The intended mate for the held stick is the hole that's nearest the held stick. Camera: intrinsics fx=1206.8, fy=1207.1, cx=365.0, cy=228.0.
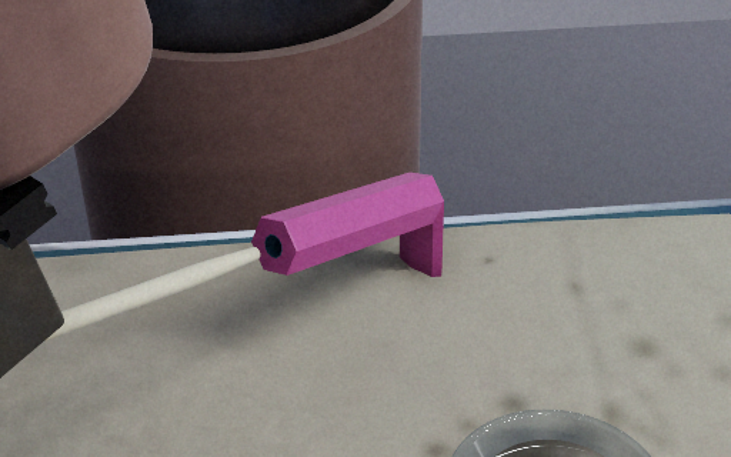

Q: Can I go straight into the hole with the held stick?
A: Yes. It's lined up and straight, so guide it straight in.
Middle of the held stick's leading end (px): x=256, y=252
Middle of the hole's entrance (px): x=273, y=246
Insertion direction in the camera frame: [0.64, -0.22, 0.73]
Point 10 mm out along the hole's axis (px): x=244, y=255
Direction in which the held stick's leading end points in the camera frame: [0.65, -0.24, 0.72]
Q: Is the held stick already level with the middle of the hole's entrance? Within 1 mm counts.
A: No
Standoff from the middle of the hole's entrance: 5.6 mm
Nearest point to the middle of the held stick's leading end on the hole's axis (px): x=257, y=251
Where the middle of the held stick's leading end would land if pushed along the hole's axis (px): x=272, y=247
